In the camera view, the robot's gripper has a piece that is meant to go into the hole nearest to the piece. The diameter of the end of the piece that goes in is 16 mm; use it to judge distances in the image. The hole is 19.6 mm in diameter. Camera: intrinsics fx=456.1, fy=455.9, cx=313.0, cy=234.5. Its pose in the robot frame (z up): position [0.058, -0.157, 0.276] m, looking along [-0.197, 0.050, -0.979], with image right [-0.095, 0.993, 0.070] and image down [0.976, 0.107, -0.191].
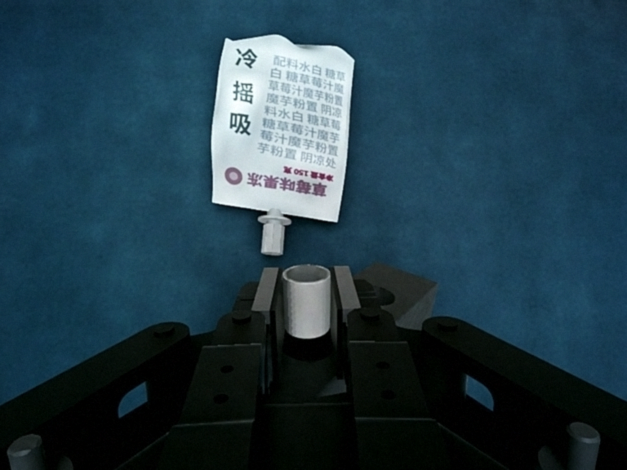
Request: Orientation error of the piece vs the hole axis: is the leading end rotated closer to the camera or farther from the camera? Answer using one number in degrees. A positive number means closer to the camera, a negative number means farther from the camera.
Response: 1

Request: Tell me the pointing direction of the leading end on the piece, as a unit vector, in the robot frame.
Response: [0.86, 0.12, -0.49]

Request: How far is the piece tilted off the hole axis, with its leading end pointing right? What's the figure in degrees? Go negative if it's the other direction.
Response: 7

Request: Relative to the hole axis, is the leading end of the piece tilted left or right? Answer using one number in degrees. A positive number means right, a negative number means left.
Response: 7

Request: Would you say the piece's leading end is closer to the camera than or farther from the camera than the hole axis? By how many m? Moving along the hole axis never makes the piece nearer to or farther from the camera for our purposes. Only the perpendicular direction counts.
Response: farther, 0.0016 m

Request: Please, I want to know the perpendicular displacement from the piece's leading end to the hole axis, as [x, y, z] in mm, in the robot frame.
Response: [0.9, 0.1, 1.4]

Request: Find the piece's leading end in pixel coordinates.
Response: [307, 327]

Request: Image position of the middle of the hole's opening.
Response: [305, 344]

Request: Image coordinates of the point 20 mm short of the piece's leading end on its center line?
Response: [306, 274]

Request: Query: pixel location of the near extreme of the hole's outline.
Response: [303, 360]

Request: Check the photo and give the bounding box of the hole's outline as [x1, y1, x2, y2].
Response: [277, 328, 333, 361]

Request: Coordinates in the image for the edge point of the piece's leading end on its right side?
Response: [329, 327]

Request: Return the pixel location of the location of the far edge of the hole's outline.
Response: [307, 329]

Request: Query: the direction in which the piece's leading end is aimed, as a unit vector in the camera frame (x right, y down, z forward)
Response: [0.01, 0.95, 0.32]

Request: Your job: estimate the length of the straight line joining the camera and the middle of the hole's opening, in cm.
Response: 16.5 cm

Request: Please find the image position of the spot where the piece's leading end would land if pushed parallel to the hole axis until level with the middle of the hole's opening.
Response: [305, 341]

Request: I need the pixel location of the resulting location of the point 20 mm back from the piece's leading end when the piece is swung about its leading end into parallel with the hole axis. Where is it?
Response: [314, 275]

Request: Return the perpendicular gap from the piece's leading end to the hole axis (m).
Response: 0.0017 m
